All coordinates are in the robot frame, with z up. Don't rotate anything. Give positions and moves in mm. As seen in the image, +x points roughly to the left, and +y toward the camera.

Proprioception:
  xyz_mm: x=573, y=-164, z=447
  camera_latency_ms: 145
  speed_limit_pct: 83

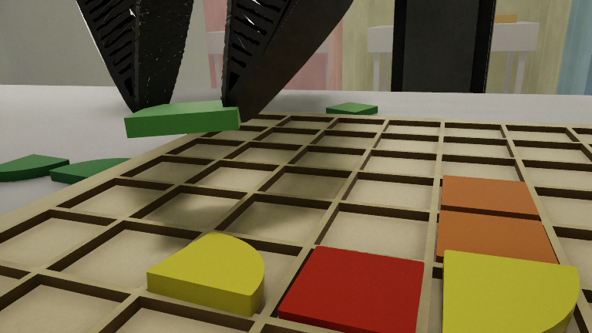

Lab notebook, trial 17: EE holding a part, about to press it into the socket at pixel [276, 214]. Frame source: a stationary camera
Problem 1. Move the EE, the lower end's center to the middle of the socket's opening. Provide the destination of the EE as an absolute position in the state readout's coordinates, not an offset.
x=552, y=-170, z=416

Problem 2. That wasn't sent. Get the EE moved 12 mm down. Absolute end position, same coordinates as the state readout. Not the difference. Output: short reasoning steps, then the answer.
Now at x=573, y=-164, z=447
Move by x=0, y=0, z=-12
x: 573 + 0 = 573
y: -164 + 0 = -164
z: 447 - 12 = 435
=> x=573, y=-164, z=435
